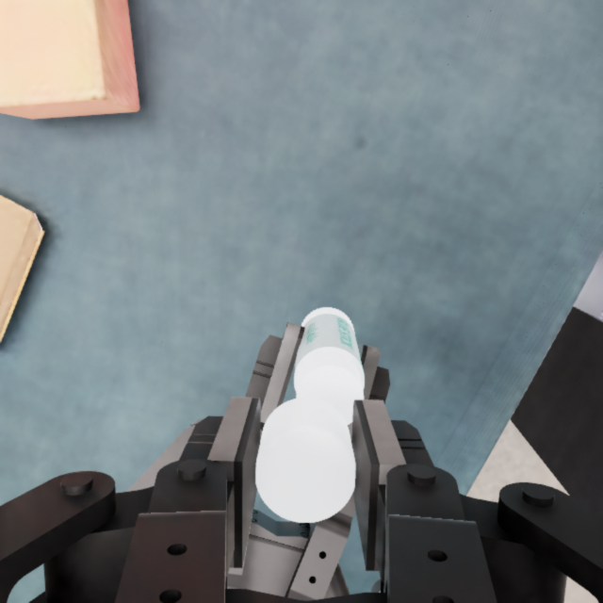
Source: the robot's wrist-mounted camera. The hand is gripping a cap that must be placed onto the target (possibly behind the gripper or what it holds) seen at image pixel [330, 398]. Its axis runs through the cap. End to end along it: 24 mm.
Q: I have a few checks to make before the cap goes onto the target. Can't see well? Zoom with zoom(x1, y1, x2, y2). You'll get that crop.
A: zoom(170, 330, 390, 550)
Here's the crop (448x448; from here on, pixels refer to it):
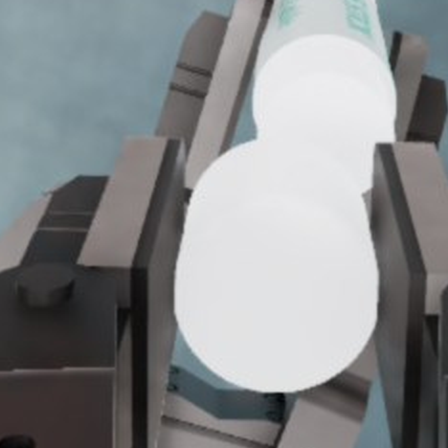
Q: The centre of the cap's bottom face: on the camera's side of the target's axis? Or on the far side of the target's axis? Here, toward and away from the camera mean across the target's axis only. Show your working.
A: Leading end at (276, 224), target at (326, 139)
Gap along the axis ≈ 22.7 mm
Pushed straight on, it lands at (279, 162)
Its miss has a component of 23.0 px away from the camera
Scale that way ≈ 6.45 px/mm
Offset = 23.0 / 6.45 = 3.6 mm
So: far side
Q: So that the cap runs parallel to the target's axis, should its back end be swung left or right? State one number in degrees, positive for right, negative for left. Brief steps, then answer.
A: Leading end at (276, 224)
20 mm back along its center line: (276, 283)
If it were straight, that would be at (273, 294)
The difference has a component of 3.2 px right
At about 8.66 px/mm, that's 3.2 / 8.66 = 0.4 mm
Its back end leans asin(0.4 / 20) = 1° that way, so its leading end points left
So: -1
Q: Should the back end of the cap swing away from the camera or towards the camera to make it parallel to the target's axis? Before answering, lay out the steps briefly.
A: If it were straight, the cap would be seen about 23° from end-on
It's seen about 19° from end-on
Its back end leans 23 - 19 = 4° towards the camera, so its leading end points away from the camera
So: away
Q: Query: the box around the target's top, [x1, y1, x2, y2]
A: [256, 73, 394, 203]
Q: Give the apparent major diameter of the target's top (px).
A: 138
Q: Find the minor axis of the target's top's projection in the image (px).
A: 130
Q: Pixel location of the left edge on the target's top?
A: (256, 139)
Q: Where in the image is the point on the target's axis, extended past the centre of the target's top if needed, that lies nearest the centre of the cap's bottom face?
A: (329, 199)
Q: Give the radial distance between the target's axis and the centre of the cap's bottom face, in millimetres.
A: 7.7
